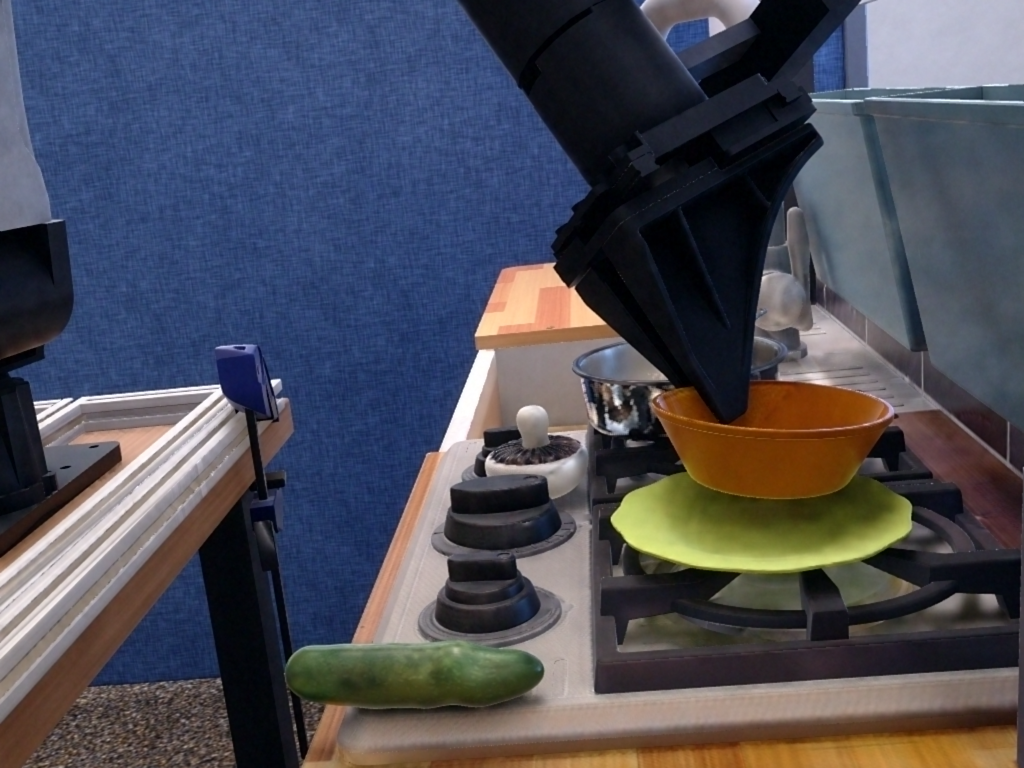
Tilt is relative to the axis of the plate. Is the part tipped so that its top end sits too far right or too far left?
right
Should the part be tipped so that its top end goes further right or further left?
left
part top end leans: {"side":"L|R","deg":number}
{"side":"R","deg":5}
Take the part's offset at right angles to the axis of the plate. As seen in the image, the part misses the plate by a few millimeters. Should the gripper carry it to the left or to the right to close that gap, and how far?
To the right, 0.8 mm
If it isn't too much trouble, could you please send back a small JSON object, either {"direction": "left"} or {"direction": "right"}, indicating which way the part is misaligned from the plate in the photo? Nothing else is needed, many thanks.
{"direction": "left"}
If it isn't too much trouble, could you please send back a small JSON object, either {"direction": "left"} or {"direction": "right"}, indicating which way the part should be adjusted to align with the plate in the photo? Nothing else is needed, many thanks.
{"direction": "right"}
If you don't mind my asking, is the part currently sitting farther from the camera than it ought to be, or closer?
farther
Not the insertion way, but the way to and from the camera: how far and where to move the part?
18.2 mm closer to the camera
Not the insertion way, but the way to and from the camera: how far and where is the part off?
18.2 mm too far from the camera
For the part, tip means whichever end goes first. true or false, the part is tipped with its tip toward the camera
true
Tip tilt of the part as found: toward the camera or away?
As found, the tip is tilted 4° toward the camera.
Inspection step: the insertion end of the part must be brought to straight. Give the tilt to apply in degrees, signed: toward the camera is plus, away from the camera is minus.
-4°
